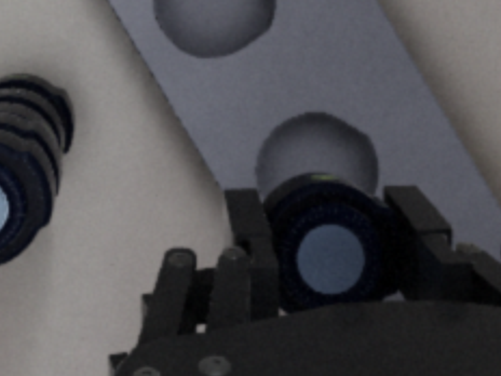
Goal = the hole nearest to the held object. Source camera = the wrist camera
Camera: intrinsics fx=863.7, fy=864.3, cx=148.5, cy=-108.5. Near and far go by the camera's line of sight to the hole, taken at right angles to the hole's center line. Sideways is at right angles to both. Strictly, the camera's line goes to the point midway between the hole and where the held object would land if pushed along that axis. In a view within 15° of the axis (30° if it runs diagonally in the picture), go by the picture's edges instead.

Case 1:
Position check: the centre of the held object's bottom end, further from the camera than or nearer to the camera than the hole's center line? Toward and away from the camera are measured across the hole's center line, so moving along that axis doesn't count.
Nearer
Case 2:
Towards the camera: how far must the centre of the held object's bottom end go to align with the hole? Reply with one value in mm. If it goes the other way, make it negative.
-11.7
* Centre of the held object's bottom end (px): x=321, y=239
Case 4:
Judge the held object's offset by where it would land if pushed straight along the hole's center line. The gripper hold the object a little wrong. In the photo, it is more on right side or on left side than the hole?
Left side
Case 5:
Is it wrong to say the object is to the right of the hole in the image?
Yes
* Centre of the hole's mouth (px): x=317, y=171
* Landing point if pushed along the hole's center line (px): x=276, y=147
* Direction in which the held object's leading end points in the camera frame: [-0.02, 0.07, 1.00]
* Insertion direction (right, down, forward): [0.00, -0.01, 1.00]
